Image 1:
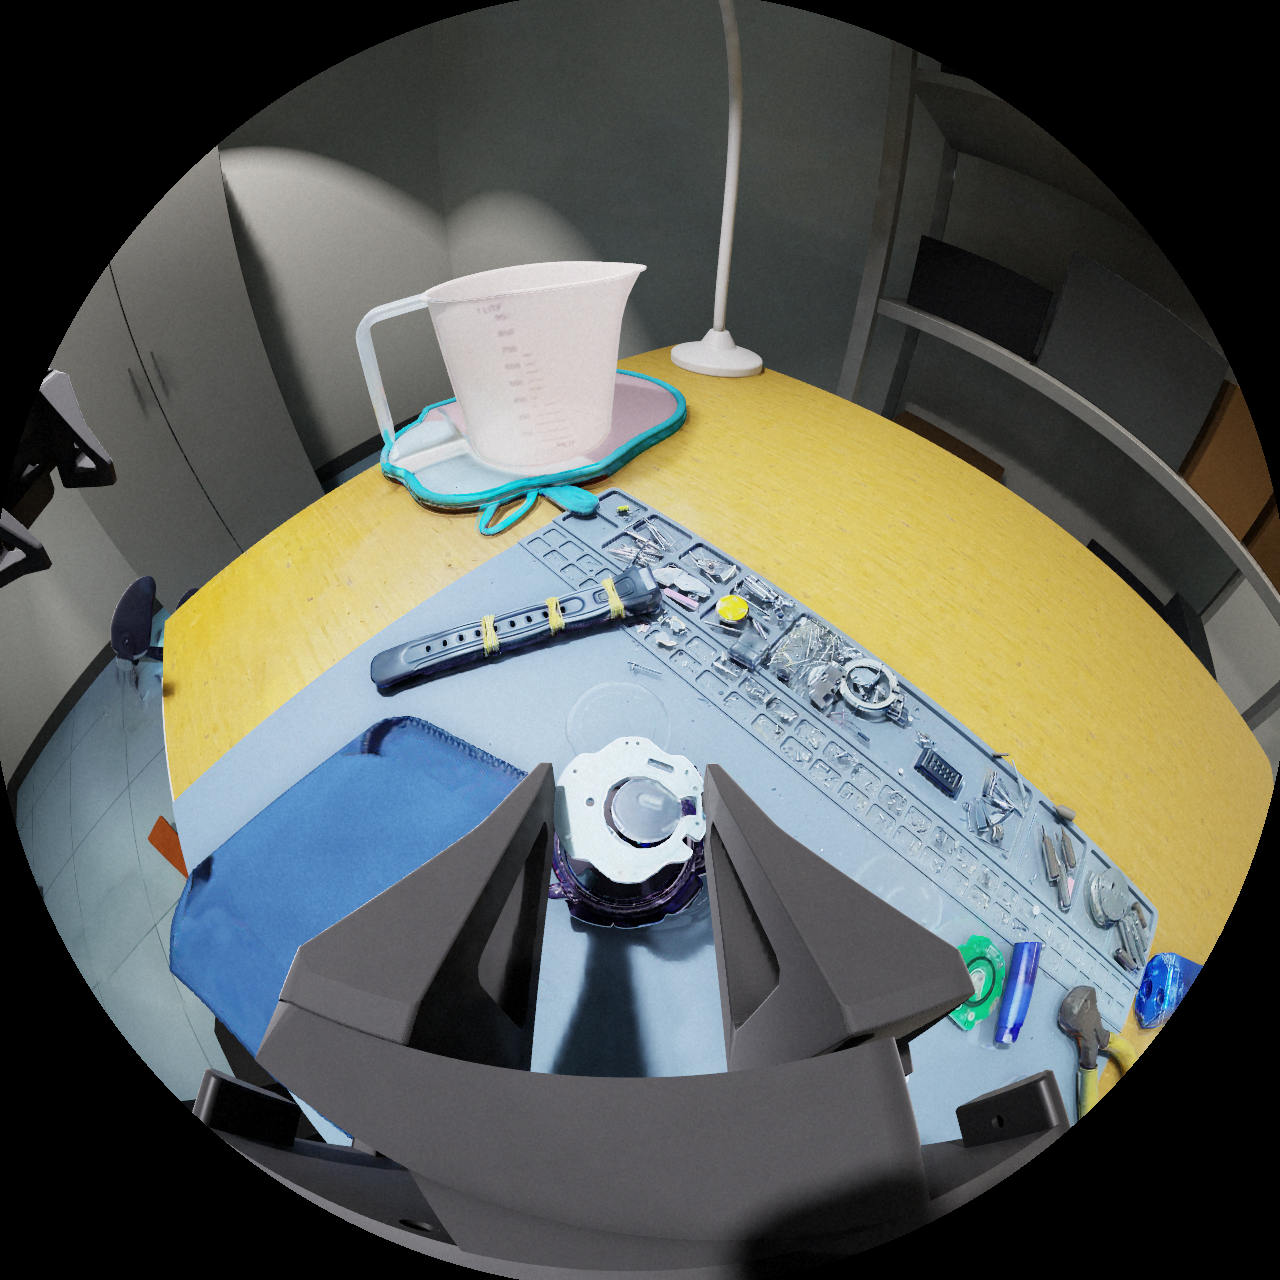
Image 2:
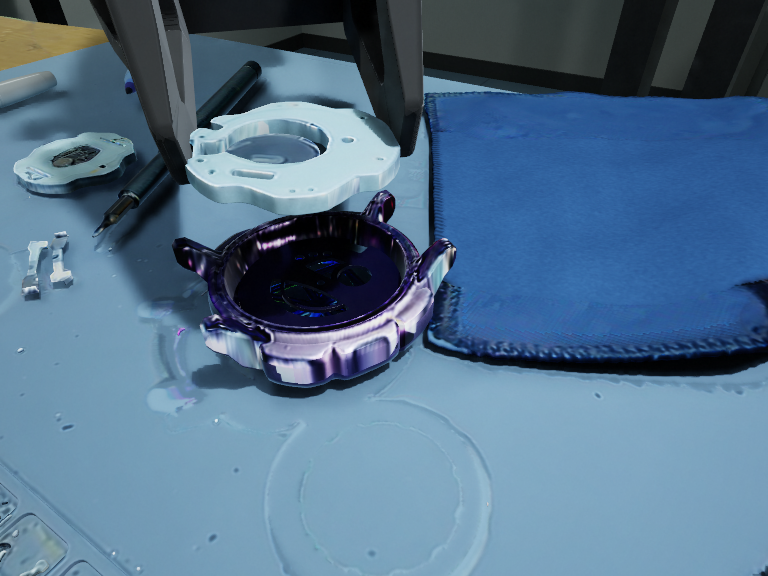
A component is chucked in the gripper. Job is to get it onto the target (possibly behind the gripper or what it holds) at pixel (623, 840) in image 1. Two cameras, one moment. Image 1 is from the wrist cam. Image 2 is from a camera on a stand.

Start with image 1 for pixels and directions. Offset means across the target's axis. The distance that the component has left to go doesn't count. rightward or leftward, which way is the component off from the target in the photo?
rightward
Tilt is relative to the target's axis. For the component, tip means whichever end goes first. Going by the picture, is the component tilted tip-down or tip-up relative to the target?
tip-down
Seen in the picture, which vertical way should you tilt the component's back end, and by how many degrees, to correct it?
Down, 2.0°
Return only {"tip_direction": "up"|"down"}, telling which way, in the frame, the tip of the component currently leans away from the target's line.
{"tip_direction": "down"}
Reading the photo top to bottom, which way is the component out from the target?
Toward the top
